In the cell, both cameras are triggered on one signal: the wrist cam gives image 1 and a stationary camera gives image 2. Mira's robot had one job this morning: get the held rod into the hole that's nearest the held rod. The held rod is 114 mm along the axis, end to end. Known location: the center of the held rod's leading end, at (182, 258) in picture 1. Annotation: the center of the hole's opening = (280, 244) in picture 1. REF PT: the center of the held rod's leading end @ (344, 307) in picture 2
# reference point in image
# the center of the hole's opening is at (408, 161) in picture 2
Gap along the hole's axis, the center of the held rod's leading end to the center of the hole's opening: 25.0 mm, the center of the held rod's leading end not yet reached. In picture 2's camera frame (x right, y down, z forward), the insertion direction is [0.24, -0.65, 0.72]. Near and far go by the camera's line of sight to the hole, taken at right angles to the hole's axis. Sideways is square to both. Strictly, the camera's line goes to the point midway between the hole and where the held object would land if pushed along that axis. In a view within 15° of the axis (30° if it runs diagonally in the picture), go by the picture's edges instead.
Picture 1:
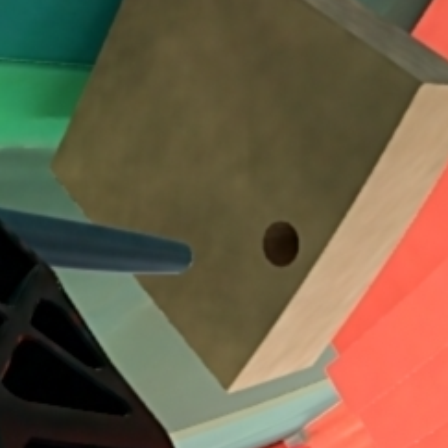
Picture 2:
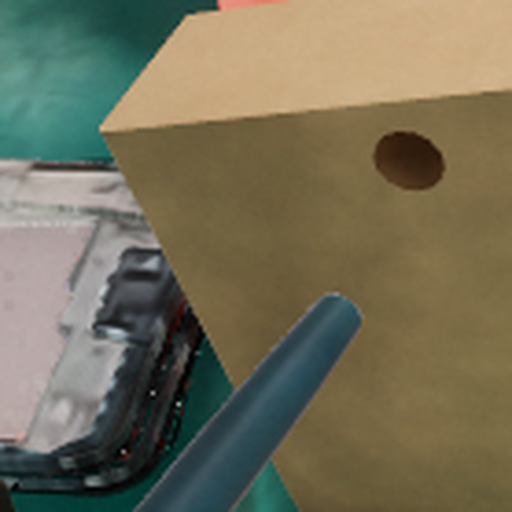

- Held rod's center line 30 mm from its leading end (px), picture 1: (49, 242)
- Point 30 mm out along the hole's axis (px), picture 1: (160, 260)
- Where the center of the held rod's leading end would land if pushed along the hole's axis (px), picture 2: (410, 162)
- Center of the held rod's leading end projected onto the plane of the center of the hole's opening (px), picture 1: (279, 244)
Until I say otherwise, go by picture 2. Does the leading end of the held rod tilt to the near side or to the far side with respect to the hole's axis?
Near side
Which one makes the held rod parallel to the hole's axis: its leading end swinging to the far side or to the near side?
Far side
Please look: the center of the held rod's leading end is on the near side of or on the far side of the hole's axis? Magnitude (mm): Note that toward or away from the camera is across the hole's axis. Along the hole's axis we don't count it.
0.0 mm
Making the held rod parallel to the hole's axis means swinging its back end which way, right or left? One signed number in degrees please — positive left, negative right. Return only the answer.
-11.0
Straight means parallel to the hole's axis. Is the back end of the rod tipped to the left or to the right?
left
